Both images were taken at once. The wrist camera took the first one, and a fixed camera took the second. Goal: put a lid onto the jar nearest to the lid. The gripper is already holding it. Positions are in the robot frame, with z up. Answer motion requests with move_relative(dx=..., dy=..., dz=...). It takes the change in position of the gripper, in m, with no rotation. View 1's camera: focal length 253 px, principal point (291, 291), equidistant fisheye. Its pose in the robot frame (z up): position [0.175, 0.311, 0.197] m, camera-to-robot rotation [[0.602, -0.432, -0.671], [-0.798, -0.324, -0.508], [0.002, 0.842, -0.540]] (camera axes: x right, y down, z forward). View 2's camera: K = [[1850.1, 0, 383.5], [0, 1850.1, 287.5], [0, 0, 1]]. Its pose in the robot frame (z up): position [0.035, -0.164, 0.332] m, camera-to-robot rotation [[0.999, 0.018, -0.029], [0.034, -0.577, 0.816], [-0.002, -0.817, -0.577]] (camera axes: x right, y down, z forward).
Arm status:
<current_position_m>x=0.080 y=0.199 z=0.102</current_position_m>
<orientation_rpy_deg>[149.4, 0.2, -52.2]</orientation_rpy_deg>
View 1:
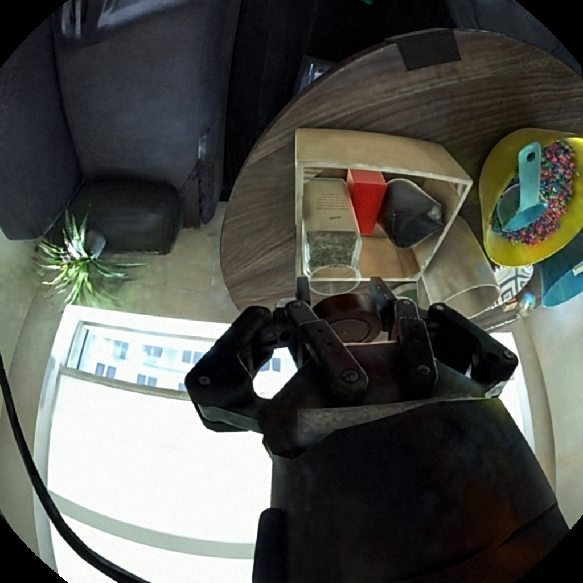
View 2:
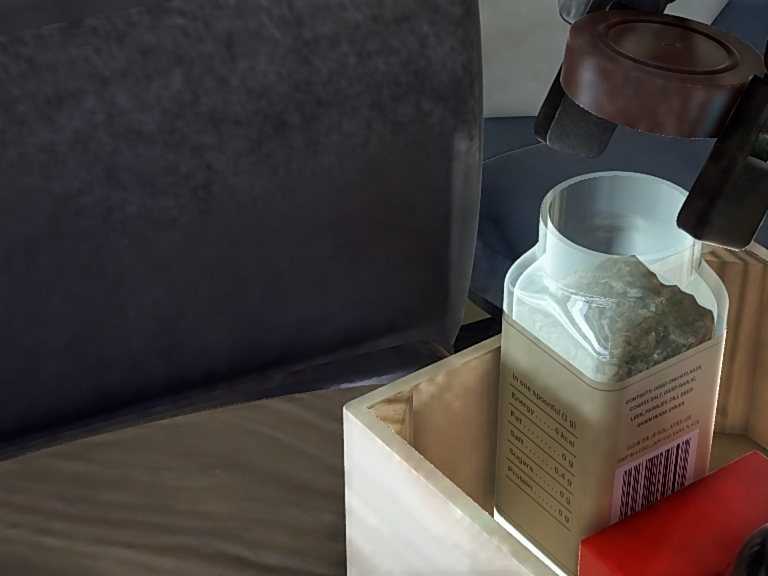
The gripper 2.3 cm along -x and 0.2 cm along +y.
move_relative(dx=-0.023, dy=0.002, dz=0.000)

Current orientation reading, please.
[149.4, 0.2, -52.2]
